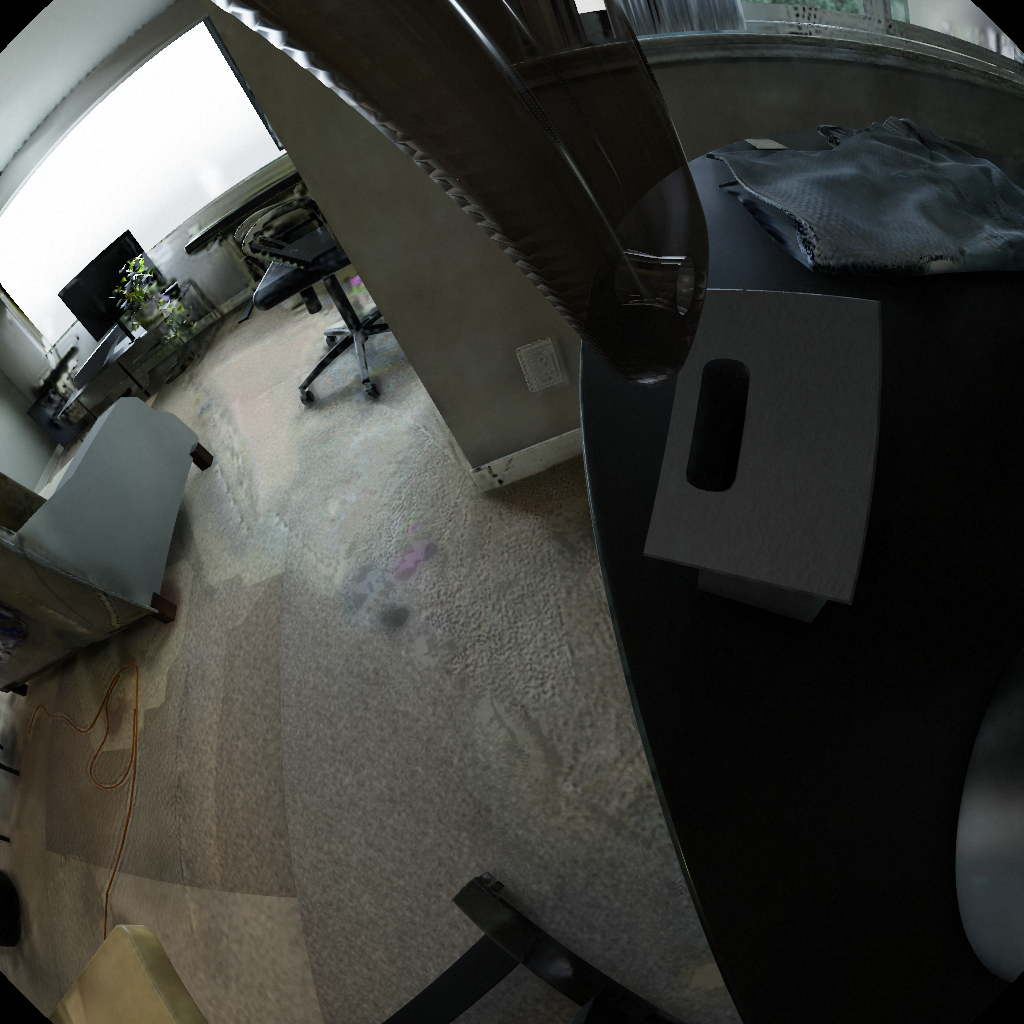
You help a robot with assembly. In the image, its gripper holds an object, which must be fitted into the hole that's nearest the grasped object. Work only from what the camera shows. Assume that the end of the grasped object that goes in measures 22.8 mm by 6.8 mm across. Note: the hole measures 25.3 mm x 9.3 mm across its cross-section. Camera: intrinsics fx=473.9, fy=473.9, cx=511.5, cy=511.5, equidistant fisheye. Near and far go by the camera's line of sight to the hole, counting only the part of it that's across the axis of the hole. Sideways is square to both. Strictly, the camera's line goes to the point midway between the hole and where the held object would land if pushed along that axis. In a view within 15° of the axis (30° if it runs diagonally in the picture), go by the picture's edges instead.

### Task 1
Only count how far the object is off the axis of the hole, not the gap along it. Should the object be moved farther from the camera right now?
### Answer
No
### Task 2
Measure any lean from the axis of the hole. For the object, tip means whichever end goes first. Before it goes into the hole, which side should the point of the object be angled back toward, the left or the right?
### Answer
It should be angled back toward the right.
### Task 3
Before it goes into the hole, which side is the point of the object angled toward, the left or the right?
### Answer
It's angled toward the left.
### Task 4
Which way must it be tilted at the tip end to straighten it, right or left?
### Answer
right
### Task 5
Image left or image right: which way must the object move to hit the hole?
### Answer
Image left
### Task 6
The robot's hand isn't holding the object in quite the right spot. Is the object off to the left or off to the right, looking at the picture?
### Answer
It's off to the right.
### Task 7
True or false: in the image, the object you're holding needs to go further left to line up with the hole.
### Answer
True
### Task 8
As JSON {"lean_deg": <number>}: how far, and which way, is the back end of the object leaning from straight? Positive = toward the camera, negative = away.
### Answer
{"lean_deg": 3.4}
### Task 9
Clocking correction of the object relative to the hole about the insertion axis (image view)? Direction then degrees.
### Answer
CCW 7.4 deg
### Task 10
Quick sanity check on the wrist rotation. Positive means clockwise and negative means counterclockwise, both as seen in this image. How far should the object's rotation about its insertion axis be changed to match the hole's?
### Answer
-7.4°
